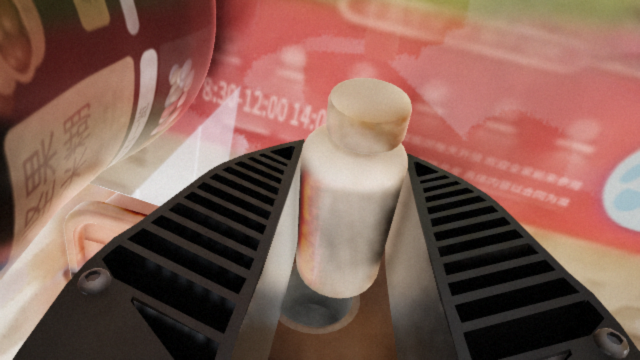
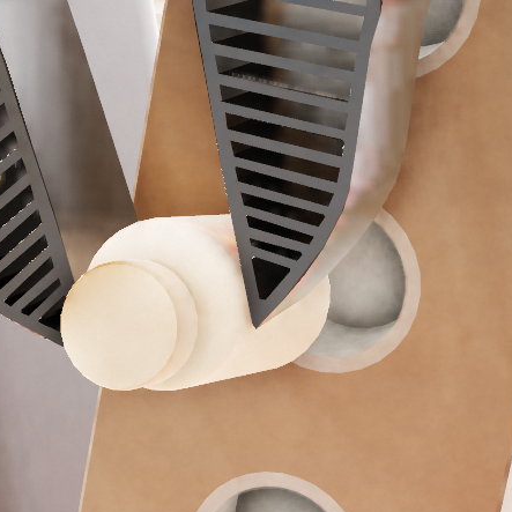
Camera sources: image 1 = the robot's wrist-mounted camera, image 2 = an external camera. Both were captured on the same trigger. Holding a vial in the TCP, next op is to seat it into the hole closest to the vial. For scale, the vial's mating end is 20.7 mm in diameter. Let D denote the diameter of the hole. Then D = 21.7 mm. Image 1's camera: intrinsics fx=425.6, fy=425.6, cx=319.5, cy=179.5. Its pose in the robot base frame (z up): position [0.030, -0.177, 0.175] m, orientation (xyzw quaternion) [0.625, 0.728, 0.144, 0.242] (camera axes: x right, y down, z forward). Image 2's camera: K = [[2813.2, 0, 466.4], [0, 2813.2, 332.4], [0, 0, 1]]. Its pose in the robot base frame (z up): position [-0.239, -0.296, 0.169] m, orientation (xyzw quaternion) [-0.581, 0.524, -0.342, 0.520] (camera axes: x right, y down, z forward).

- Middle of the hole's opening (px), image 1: [313, 294]
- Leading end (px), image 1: [336, 265]
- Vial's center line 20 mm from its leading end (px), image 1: [345, 211]
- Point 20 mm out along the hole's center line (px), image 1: [321, 238]
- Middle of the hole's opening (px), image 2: [328, 280]
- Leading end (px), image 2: [258, 291]
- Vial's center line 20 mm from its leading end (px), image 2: [207, 299]
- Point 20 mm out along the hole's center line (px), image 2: [287, 317]
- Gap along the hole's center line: 14.8 mm
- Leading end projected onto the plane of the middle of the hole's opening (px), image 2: [290, 265]
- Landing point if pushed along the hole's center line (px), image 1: [330, 305]
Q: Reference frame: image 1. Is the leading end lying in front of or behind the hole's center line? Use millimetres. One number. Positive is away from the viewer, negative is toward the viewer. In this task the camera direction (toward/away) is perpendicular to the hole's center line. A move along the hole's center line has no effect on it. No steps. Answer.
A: -2.9
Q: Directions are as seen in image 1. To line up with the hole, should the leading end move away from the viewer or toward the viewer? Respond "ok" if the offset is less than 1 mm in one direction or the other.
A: Away
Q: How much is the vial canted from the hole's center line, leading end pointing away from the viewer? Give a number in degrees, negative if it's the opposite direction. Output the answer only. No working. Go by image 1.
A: 11.0
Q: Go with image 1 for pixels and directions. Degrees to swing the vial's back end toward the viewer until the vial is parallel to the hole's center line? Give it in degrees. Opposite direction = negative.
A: -11.0
